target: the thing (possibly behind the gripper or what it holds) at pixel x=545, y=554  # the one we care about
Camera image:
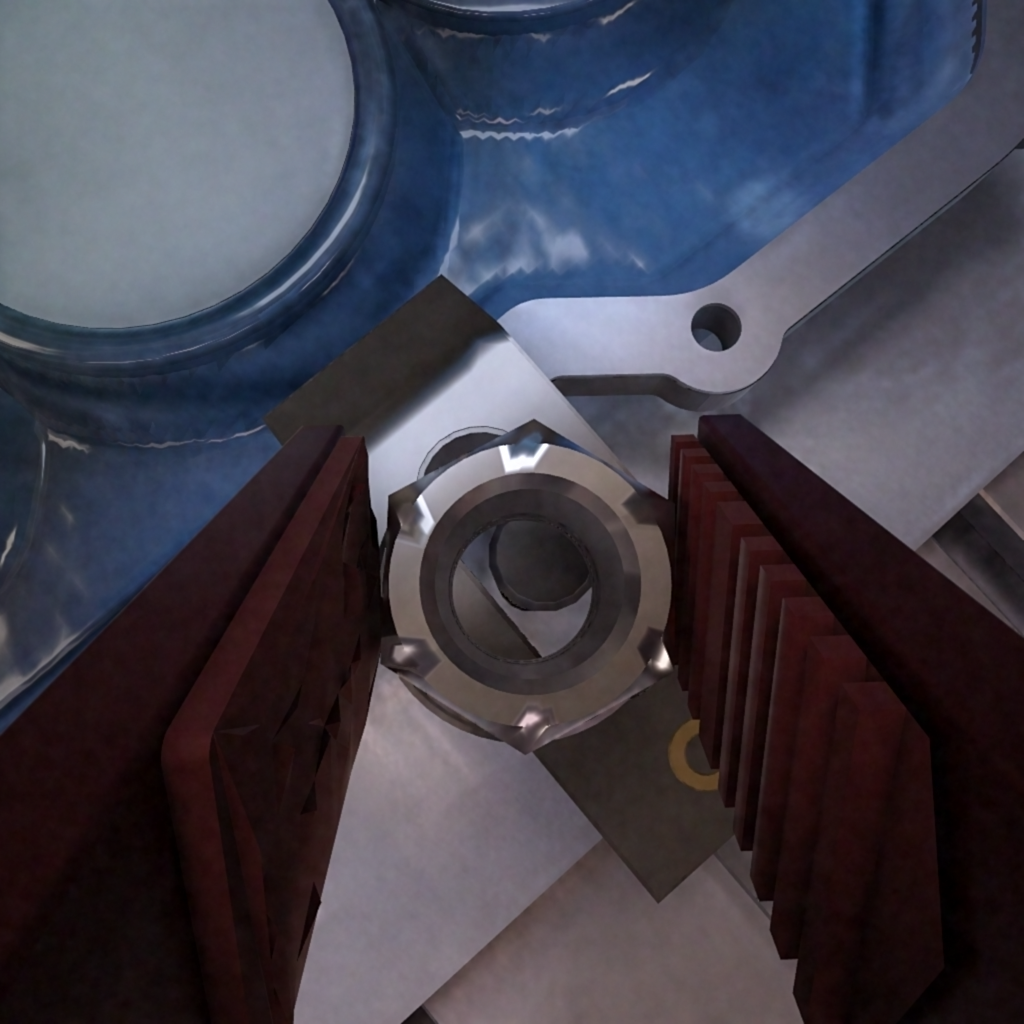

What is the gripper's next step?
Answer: Move the grasped object 3 mm right and 5 mm up in the image. Then slide it straight on.
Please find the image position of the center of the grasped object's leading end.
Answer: (522, 589)
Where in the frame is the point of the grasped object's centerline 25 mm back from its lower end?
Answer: (530, 582)
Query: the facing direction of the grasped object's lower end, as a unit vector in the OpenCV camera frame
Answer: [-0.01, 0.12, 0.99]
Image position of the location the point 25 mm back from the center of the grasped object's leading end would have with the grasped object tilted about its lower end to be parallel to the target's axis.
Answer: (526, 581)
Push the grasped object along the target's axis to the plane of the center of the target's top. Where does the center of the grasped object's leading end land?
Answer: (520, 593)
